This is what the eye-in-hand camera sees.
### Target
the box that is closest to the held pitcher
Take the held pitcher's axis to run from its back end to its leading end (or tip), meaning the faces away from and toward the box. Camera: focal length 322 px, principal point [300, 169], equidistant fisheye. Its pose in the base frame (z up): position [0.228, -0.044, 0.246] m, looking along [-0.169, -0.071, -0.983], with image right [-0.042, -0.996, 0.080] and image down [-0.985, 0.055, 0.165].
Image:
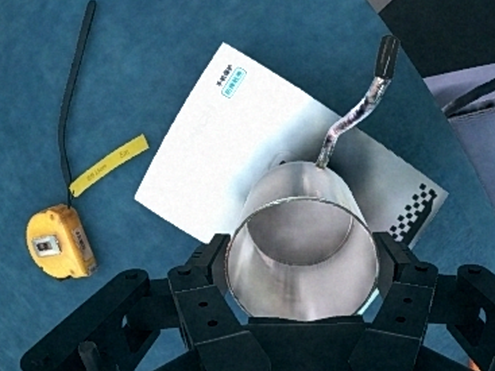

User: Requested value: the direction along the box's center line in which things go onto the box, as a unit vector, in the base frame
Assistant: [0.00, 0.00, -1.00]
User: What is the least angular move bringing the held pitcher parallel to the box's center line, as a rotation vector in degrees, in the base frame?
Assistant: [4, -1, 0]
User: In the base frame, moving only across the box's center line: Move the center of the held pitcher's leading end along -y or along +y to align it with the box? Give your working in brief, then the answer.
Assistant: Move right ≈ 0.3 mm, along [0.20, -0.98, 0.00]
Move farther from the camera ≈ -10.9 mm, along [-0.98, -0.20, 0.00]
y: 0.3 × -0.98 + -10.9 × -0.2 = 1.9 mm
Answer: +y
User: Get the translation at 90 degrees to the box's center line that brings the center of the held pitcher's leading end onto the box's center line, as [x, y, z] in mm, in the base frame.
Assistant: [10.8, 1.9, 0.0]
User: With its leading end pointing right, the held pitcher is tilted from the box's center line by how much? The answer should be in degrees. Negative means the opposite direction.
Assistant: +3
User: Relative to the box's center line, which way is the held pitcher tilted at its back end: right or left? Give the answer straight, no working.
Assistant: Left
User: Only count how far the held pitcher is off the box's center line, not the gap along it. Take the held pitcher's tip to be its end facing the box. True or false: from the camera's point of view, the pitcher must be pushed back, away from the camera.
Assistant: False
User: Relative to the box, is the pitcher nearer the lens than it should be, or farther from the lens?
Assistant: Farther
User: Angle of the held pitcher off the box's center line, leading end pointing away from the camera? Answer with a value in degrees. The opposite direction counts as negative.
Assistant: +2
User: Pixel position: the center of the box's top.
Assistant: [296, 198]
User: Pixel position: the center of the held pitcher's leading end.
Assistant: [300, 215]
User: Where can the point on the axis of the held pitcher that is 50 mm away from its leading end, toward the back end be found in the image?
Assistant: [301, 245]
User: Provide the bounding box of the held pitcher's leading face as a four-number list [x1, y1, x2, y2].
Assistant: [245, 161, 354, 265]
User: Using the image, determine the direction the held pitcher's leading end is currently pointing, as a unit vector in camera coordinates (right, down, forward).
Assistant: [-0.01, -0.15, 0.99]
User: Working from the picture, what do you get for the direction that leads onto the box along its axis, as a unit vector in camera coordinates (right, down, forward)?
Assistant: [-0.08, -0.17, 0.98]
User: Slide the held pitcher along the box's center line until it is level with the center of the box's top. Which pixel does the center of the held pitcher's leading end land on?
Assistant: [299, 214]
